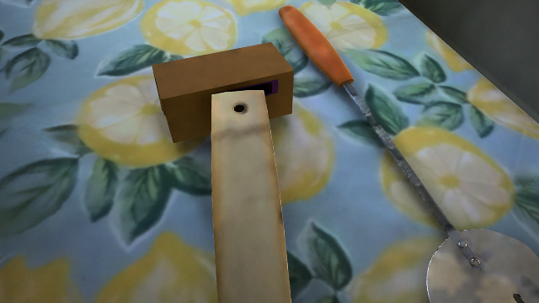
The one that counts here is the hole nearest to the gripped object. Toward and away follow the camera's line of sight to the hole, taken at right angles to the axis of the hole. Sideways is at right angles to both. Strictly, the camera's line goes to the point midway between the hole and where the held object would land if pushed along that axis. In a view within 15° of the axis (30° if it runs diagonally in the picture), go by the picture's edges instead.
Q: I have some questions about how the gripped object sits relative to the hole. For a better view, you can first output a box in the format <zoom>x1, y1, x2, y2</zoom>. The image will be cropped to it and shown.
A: <zoom>150, 20, 360, 230</zoom>
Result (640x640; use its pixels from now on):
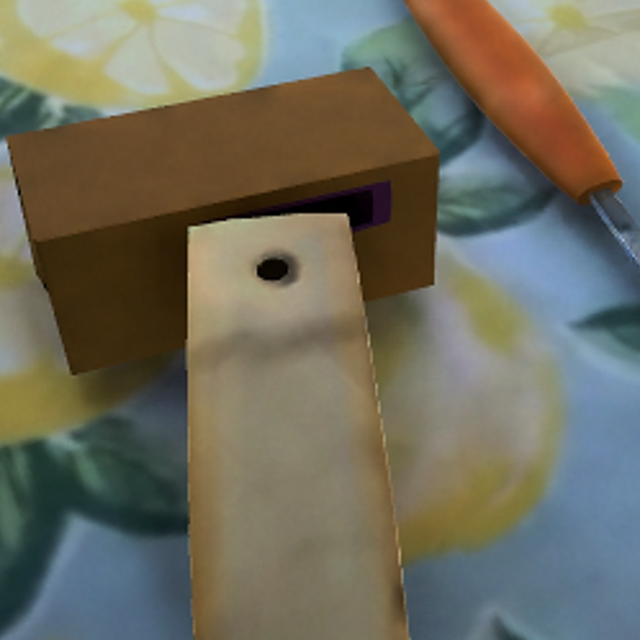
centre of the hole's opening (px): (298, 224)
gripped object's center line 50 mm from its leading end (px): (289, 477)
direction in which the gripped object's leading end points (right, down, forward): [-0.12, -0.78, 0.62]
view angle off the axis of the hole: 38°
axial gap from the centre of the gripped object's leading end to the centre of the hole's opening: 4.2 mm
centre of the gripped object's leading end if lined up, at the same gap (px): (306, 237)
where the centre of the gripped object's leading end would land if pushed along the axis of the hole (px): (258, 214)
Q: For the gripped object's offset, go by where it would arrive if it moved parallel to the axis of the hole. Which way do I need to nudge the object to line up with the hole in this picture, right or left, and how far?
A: Right, 5.0 mm
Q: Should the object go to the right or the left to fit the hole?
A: It should go to the right.
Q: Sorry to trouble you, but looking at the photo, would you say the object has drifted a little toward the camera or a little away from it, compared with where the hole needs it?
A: toward
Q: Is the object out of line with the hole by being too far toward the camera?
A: Yes
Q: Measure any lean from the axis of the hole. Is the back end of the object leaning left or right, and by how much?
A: Left, 16°
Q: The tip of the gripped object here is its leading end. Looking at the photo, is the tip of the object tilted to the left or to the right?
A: To the right.
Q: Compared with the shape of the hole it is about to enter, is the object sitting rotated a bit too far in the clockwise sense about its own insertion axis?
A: No
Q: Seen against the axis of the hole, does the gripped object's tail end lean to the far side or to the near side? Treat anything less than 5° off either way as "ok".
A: ok
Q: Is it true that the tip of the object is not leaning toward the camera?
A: No
